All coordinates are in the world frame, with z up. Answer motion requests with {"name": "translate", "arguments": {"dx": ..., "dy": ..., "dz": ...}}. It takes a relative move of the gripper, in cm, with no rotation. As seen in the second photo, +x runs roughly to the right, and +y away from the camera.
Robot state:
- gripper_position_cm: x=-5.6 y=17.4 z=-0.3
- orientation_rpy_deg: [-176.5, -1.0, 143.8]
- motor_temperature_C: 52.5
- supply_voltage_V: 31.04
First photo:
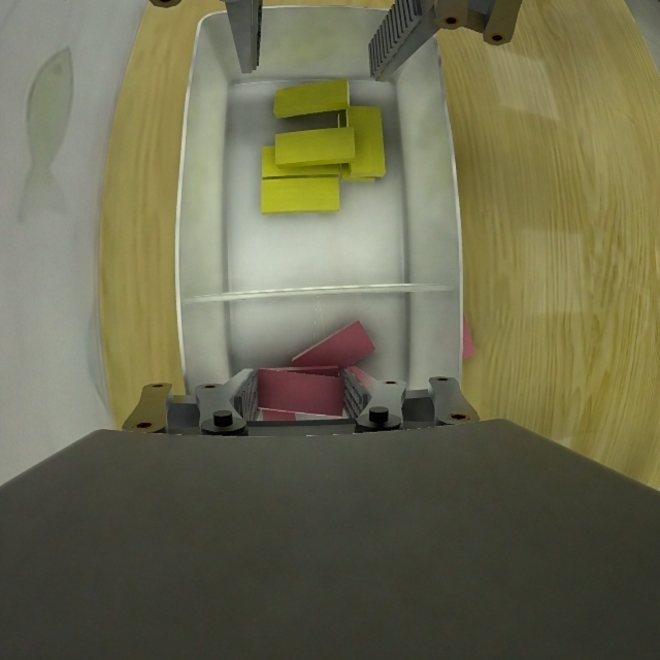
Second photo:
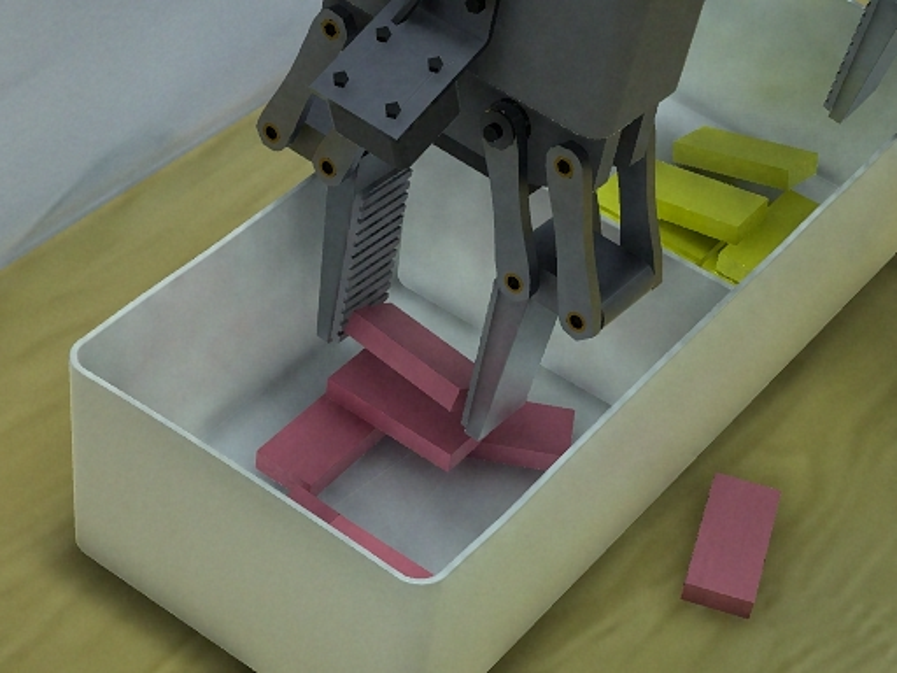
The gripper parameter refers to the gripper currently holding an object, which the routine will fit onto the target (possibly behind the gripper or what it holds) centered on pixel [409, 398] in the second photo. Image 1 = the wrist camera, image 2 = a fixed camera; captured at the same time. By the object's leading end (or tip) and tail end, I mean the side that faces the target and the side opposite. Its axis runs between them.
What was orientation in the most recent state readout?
[-176.5, -1.0, 143.8]
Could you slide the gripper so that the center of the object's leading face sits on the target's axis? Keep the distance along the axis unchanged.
{"name": "translate", "arguments": {"dx": 0.0, "dy": 0.0, "dz": 0.0}}
